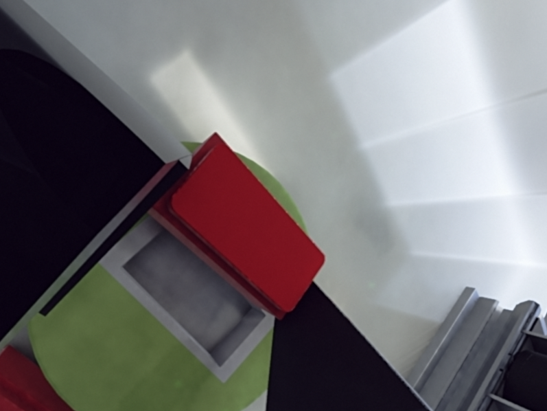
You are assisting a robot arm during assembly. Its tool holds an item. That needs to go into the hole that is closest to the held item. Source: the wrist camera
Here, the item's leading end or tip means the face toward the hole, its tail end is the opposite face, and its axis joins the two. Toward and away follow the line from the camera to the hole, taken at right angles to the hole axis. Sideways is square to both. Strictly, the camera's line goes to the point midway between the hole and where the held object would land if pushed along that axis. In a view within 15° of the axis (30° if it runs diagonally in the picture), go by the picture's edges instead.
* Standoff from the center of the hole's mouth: 4.5 mm
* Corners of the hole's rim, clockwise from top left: [119, 267], [182, 212], [266, 315], [220, 367]
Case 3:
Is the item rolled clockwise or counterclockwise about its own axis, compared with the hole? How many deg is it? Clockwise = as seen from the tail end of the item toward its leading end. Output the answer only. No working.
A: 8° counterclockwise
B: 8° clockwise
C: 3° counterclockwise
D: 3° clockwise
A
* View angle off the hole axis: 26°
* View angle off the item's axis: 26°
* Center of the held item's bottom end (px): [227, 232]
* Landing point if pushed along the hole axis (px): [223, 231]
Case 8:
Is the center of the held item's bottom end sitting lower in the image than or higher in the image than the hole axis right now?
Higher
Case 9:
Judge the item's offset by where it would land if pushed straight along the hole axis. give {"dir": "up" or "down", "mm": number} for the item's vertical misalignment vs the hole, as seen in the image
{"dir": "up", "mm": 28.5}
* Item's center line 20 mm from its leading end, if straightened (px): [253, 234]
